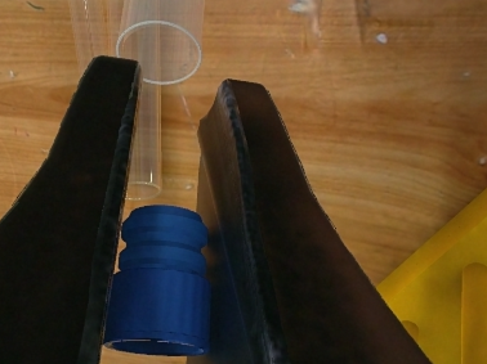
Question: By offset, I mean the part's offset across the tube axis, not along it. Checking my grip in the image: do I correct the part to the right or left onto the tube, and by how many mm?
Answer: Left, 3.1 mm
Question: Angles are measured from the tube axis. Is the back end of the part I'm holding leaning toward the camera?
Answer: No.
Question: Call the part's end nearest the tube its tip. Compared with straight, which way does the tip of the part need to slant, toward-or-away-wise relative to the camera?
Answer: Away from the camera
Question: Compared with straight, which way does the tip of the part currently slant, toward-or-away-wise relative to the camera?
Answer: Toward the camera
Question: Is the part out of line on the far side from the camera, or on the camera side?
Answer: On the far side from the camera, 3.9 mm.
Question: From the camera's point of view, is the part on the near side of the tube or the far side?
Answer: The far side.
